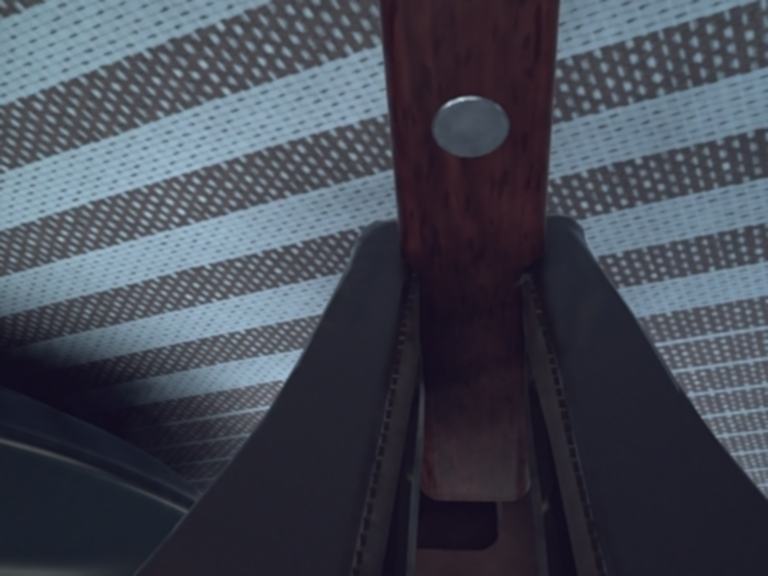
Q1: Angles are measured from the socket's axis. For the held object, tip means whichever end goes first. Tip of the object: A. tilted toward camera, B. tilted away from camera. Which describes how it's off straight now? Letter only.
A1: A
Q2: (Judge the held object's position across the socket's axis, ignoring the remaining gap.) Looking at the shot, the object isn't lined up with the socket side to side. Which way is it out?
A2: Right
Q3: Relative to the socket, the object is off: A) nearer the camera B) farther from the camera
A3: A
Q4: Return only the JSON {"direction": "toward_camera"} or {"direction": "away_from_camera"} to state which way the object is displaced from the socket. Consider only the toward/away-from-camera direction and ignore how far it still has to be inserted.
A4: {"direction": "toward_camera"}
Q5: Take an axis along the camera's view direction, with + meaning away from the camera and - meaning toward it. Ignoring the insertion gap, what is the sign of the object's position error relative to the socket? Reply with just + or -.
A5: -
